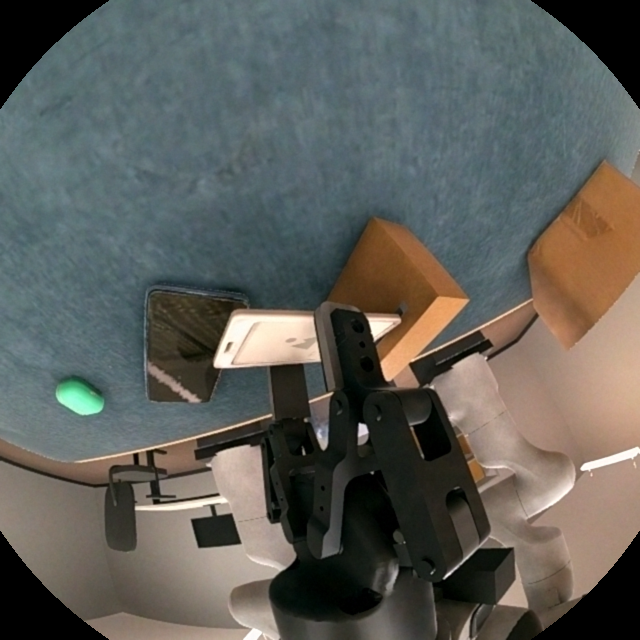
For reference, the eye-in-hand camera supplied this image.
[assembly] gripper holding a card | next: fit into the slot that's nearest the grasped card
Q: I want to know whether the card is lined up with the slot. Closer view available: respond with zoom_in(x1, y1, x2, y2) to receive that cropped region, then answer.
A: zoom_in(150, 230, 440, 520)
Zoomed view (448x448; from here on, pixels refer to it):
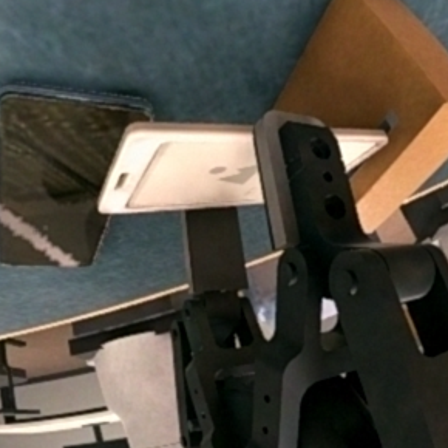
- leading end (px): [344, 168]
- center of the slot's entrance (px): [351, 169]
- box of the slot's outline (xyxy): [318, 118, 391, 211]
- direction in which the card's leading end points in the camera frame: [0.84, 0.01, 0.54]
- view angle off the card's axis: 46 deg
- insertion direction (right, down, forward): [0.88, 0.00, 0.48]
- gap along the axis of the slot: 3 mm
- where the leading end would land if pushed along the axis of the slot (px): [349, 167]
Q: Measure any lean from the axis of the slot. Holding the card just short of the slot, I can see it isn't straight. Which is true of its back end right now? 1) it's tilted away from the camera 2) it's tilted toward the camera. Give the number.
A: 2
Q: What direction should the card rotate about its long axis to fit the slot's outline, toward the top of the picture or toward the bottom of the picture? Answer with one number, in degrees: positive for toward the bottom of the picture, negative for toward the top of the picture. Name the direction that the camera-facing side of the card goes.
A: -12
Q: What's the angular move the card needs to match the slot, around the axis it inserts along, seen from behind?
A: 12 degrees counterclockwise
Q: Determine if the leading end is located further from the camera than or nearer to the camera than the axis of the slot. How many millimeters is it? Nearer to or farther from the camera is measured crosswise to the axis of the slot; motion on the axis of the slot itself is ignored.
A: 1 mm further
